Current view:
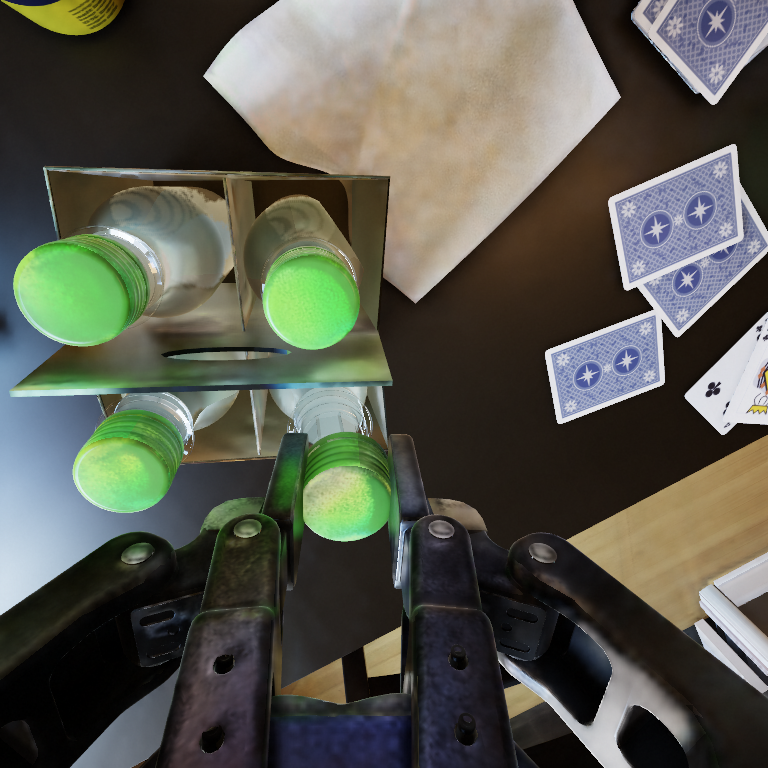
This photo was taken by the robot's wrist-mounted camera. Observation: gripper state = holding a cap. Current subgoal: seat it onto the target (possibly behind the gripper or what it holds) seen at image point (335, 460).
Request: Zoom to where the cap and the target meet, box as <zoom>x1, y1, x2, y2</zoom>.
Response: <zoom>260, 390, 430, 560</zoom>
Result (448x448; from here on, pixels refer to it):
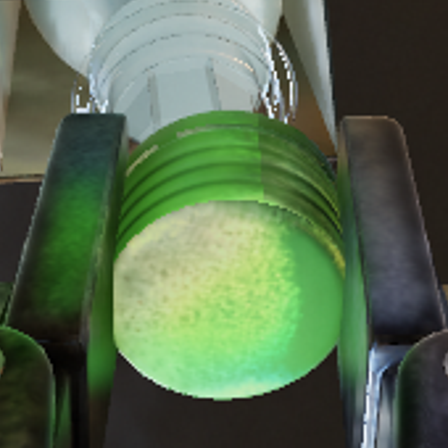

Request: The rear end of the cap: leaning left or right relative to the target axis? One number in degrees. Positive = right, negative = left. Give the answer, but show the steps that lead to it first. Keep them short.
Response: Leading end at (226, 206)
10 mm back along its center line: (227, 260)
If it were straight, that would be at (236, 258)
The difference has a component of 8.7 px left
At about 9.52 px/mm, that's 8.7 / 9.52 = 0.9 mm
Its rear end leans asin(0.9 / 10) = 5° that way, so its leading end points right
Answer: -5

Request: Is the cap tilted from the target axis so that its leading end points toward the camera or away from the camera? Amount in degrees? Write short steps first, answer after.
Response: If it were straight, the cap would be seen about 33° from end-on
It's seen about 35° from end-on
Its rear end leans 35 - 33 = 2° away from the camera, so its leading end points toward the camera
Answer: toward, 2°

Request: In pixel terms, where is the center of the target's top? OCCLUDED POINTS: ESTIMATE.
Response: (199, 187)

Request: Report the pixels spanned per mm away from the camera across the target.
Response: 7.3

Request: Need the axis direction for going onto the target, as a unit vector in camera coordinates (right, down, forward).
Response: [-0.18, -0.38, 0.91]

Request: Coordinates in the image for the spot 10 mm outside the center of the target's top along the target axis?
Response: (206, 235)

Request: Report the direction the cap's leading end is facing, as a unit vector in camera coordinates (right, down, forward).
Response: [-0.09, -0.41, 0.91]

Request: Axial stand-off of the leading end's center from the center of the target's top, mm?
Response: 4.9 mm

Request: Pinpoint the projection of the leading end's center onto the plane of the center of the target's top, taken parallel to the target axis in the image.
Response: (222, 183)

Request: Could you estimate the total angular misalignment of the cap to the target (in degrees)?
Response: 5°
